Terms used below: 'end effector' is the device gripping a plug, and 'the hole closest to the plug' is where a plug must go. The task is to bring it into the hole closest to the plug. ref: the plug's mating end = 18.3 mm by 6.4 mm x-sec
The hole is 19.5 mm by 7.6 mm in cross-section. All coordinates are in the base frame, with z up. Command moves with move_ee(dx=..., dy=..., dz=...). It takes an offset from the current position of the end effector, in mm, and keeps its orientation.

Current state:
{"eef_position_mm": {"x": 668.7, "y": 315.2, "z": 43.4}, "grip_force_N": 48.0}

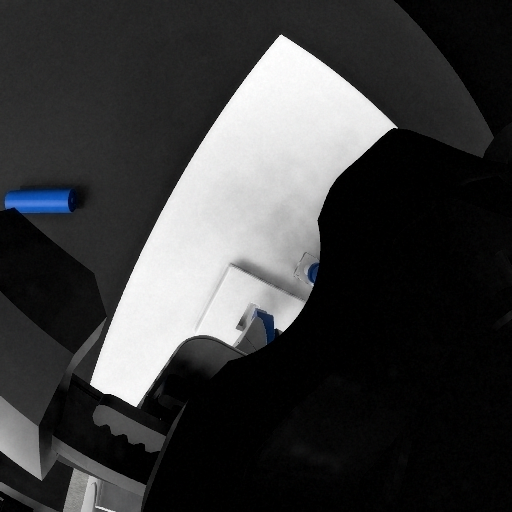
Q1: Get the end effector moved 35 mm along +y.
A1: move_ee(dx=0.0, dy=35.0, dz=0.0)
